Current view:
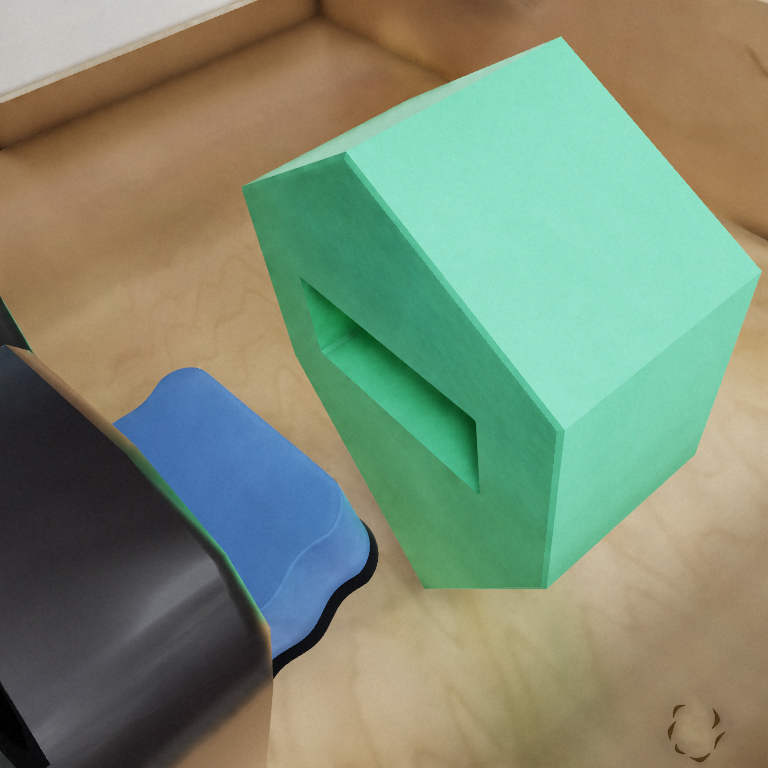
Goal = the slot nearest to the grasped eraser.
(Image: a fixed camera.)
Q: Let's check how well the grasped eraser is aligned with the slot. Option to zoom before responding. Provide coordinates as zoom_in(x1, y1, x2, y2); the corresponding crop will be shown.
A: zoom_in(80, 140, 540, 600)
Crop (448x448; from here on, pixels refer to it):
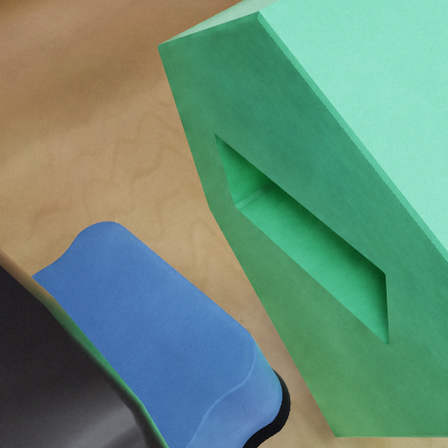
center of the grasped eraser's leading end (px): (203, 299)
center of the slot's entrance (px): (297, 234)
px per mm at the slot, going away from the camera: 1.6
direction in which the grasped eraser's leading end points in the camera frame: [0.68, -0.69, 0.25]
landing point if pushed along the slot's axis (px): (297, 234)
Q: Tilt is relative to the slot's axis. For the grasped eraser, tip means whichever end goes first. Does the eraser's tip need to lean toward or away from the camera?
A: It needs to lean away from the camera.
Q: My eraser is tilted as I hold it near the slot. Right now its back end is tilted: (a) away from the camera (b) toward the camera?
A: a
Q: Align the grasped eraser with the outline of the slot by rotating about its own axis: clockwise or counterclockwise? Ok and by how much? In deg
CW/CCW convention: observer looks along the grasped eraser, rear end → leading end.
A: clockwise, 0.9°
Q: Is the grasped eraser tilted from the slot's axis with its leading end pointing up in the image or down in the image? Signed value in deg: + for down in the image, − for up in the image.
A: -10.7
